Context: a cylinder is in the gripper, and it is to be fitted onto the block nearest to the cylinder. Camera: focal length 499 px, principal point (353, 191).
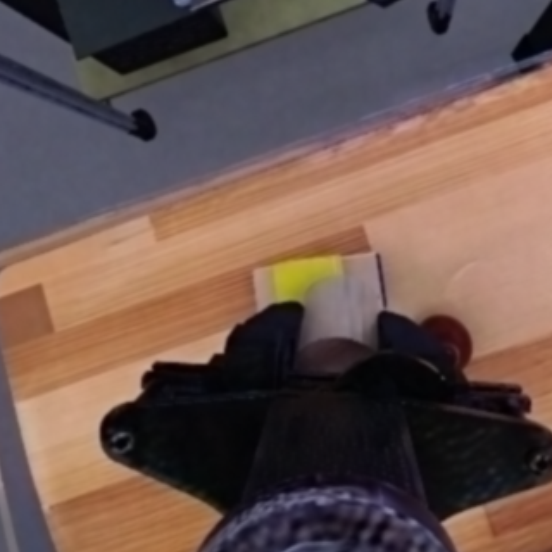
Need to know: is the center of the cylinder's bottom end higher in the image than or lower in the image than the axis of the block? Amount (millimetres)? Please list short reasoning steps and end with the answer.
Leading end at (340, 304), block at (307, 295)
Gap along the axis ≈ 23.5 mm
Pushed straight on, it lands at (345, 297)
Its miss has a component of 1.4 px toward the bottom of the picture
Scale that way ≈ 2.41 px/mm
Offset = 1.4 / 2.41 = 0.6 mm
So: Lower, 0.6 mm

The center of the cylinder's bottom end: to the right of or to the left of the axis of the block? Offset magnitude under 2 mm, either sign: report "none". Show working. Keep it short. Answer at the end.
Leading end at (340, 304), block at (307, 295)
Gap along the axis ≈ 23.5 mm
Pushed straight on, it lands at (345, 297)
Its miss has a component of 38.3 px to the right
Scale that way ≈ 2.36 px/mm
Offset = 38.3 / 2.36 = 16.2 mm
So: Right

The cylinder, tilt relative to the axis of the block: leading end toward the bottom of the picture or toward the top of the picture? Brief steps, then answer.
Leading end at (340, 304)
30 mm back along its center line: (336, 369)
If it were straight, that would be at (331, 317)
The difference has a component of 55.6 px toward the bottom of the picture
At about 3.23 px/mm, that's 55.6 / 3.23 = 17.2 mm
Its back end leans asin(17.2 / 30) = 35° that way, so its leading end points toward the top of the picture
So: Up

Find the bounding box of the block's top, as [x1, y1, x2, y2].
[270, 255, 345, 335]

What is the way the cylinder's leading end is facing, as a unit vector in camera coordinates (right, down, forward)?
[0.01, -0.50, 0.87]

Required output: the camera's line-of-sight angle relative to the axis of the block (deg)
11°
